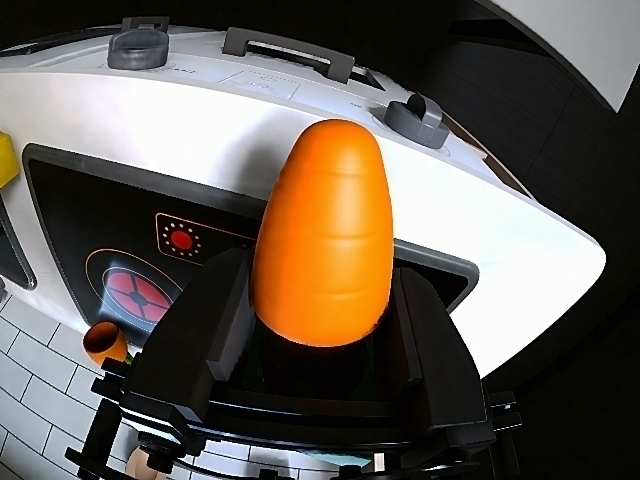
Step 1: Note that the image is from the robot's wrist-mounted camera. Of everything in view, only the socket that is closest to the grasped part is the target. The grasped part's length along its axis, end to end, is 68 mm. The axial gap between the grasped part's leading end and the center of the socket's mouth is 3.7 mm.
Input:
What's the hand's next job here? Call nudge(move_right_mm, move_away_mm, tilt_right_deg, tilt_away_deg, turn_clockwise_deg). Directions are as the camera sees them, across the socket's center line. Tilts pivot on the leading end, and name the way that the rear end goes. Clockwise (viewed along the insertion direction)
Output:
nudge(-0.1, -2.5, -4, -7, 0)
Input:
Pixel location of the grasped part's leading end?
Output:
(312, 340)
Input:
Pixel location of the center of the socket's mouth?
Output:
(312, 352)
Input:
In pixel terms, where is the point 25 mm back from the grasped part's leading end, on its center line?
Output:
(320, 283)
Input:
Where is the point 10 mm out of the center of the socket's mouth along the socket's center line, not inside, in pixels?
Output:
(312, 337)
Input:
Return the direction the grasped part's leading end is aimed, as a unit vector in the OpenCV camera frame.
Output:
[-0.10, 0.84, 0.53]
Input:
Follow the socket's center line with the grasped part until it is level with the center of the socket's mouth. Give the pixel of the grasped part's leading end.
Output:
(312, 346)
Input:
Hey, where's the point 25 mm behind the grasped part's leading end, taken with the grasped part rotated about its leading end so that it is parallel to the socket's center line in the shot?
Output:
(313, 291)
